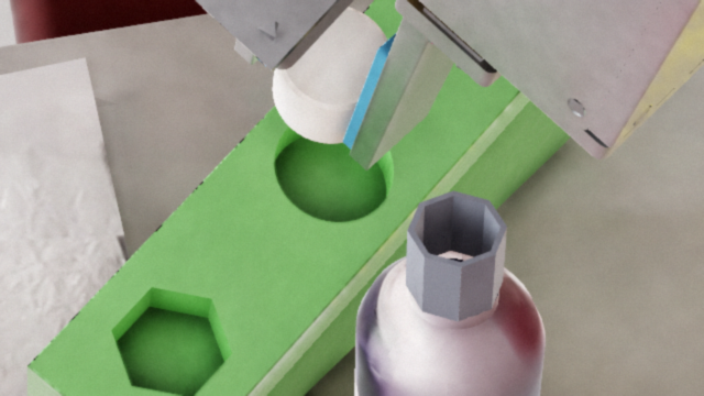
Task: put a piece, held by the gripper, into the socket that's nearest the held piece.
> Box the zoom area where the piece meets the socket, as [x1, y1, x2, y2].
[120, 0, 430, 310]
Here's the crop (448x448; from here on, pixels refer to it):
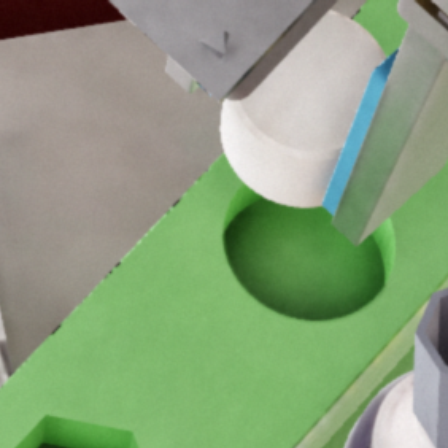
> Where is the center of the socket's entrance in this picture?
[309, 240]
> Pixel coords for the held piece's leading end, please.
[300, 132]
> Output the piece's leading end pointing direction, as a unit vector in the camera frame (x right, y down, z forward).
[-0.08, 0.32, 0.94]
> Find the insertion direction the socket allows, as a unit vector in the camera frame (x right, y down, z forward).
[-0.12, 0.38, 0.92]
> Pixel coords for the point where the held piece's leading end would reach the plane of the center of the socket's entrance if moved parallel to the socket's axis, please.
[280, 209]
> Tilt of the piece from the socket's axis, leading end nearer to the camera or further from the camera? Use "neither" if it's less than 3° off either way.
Further
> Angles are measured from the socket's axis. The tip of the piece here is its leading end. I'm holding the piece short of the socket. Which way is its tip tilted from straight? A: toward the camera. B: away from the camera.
B
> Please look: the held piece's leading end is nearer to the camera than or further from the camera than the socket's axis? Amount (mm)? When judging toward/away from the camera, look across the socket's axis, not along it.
Further, 4.3 mm
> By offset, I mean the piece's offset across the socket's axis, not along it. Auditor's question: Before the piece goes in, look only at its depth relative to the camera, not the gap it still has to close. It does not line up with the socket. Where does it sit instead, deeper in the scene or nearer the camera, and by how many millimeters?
Deeper in the scene, 4.3 mm
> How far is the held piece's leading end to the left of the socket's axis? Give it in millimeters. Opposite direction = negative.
+6.4
